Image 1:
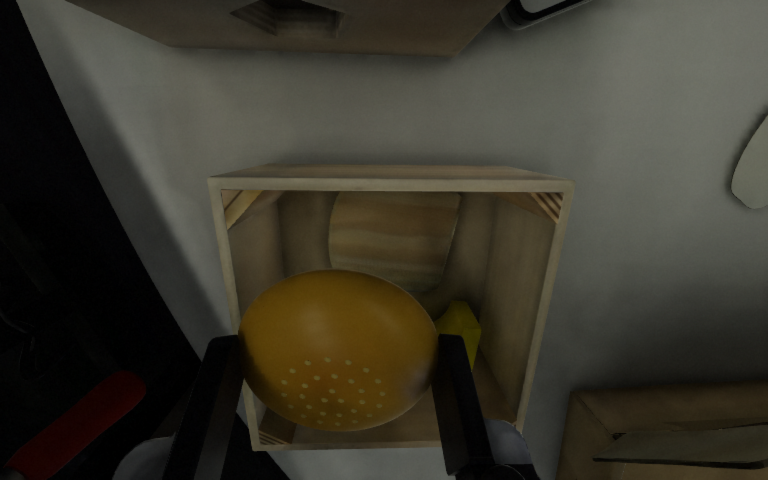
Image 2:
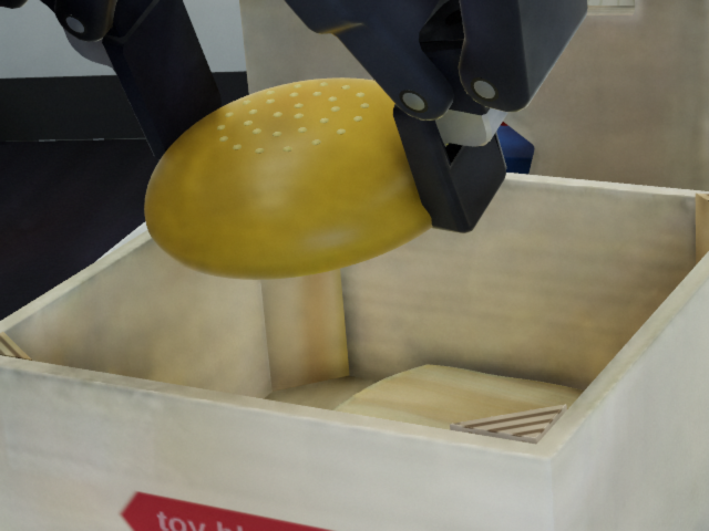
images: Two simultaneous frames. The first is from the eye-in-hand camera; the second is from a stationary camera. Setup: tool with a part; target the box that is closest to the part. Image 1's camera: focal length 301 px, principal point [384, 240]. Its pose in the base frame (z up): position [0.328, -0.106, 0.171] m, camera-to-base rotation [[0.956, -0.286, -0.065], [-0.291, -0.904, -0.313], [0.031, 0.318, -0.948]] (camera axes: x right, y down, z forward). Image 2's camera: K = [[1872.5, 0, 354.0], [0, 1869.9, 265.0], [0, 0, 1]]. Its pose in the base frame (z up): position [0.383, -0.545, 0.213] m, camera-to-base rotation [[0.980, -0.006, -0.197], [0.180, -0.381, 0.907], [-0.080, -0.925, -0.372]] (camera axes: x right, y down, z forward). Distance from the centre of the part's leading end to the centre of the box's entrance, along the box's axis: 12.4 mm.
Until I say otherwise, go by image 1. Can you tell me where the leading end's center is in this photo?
[341, 344]
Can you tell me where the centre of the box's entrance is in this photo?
[390, 335]
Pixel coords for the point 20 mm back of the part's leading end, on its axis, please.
[333, 393]
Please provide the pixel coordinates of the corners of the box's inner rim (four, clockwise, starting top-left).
[218, 188], [563, 191], [512, 440], [260, 445]
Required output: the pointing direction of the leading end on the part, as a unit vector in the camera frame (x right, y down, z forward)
[0.00, -0.47, 0.88]
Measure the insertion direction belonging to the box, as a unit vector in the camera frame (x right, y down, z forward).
[-0.03, -0.32, 0.95]
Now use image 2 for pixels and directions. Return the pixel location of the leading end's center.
[311, 200]
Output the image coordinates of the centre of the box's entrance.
[382, 272]
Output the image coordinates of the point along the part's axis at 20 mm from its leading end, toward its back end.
[293, 118]
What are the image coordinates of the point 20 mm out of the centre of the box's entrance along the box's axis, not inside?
[375, 184]
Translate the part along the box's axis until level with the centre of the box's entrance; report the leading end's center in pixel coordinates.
[316, 253]
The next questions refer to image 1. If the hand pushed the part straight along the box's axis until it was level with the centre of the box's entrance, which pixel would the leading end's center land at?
[344, 324]
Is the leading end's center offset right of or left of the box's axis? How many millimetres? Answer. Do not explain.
Left, 20 mm
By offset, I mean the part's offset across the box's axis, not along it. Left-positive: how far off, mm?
20 mm
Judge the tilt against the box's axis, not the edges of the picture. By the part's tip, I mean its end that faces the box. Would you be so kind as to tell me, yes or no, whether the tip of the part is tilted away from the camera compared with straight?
No
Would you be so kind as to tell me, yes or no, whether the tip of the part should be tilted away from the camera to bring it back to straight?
Yes
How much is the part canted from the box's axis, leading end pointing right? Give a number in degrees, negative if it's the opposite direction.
1.5
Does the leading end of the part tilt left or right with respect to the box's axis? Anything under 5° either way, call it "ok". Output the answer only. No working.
ok
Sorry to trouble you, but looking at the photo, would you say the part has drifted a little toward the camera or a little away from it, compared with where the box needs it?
toward
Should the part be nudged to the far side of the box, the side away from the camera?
Yes
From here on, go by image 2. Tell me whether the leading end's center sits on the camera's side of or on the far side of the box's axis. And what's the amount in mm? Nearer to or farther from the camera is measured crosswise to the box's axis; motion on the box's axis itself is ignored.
Far side, 15 mm
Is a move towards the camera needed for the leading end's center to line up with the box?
Yes
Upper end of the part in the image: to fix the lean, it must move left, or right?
right
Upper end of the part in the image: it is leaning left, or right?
left
